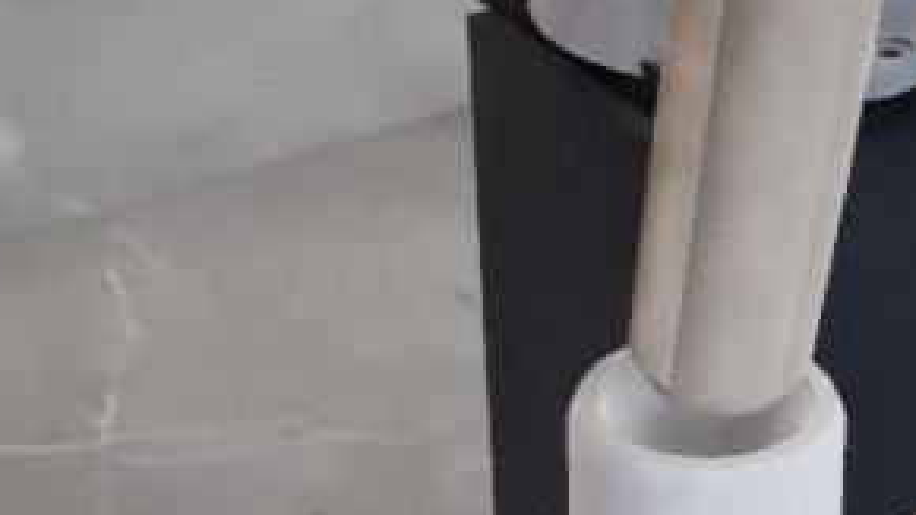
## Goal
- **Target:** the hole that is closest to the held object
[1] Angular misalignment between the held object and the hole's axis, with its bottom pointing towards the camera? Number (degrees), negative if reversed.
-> -1.4
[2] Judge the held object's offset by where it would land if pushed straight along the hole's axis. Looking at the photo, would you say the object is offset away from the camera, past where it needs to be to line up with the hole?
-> No
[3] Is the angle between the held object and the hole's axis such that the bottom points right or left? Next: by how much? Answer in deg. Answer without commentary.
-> 6.2° left
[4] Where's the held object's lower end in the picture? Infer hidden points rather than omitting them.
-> x=711, y=375
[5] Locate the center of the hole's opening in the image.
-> x=706, y=397
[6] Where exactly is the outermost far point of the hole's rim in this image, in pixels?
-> x=707, y=343
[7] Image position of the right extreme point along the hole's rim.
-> x=812, y=398
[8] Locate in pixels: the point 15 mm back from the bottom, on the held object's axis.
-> x=738, y=187
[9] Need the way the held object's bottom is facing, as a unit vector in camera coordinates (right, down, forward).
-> [-0.09, 0.76, 0.65]
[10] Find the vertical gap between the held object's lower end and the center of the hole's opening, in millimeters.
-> 2.2
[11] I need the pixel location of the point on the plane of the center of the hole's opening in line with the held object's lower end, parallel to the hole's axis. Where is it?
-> x=710, y=402
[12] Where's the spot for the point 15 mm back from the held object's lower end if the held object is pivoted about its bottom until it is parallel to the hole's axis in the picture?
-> x=714, y=183
